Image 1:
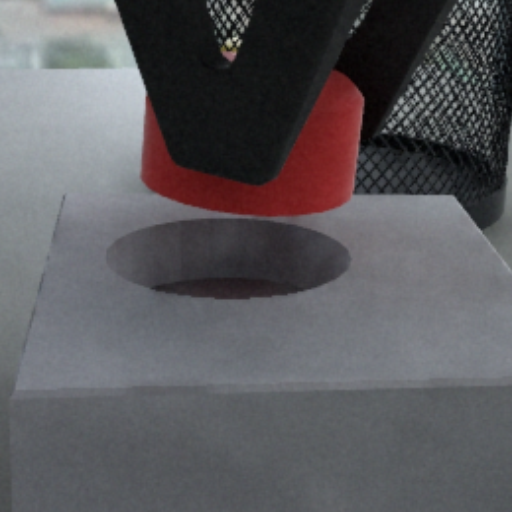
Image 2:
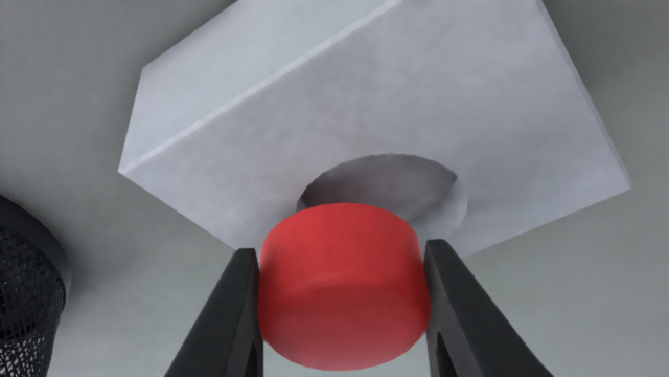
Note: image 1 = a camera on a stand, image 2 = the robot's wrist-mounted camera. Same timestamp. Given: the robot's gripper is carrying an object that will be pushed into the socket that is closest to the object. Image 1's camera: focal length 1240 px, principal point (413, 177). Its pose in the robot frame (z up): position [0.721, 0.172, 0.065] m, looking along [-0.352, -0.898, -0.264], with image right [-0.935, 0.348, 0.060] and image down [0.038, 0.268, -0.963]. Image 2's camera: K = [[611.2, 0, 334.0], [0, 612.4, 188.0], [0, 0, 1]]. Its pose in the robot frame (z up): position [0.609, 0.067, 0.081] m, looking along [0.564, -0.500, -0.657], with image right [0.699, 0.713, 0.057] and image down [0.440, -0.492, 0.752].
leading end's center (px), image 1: (247, 181)
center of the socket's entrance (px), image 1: (229, 254)
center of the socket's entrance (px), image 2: (381, 214)
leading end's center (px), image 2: (340, 258)
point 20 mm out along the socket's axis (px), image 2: (393, 304)
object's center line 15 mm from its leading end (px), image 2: (344, 327)
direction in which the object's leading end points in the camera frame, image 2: [-0.04, -0.71, 0.71]
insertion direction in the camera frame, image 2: [-0.06, -0.75, 0.66]
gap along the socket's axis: 8 mm
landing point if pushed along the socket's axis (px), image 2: (337, 224)
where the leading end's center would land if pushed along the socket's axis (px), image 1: (246, 235)

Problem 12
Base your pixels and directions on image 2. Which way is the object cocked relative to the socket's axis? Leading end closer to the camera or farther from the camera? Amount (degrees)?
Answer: farther, 4°

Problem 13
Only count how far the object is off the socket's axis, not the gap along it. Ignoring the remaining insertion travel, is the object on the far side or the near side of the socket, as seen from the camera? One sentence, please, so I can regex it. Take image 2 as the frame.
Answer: It is on the far side.

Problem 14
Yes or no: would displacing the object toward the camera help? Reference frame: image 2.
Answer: Yes
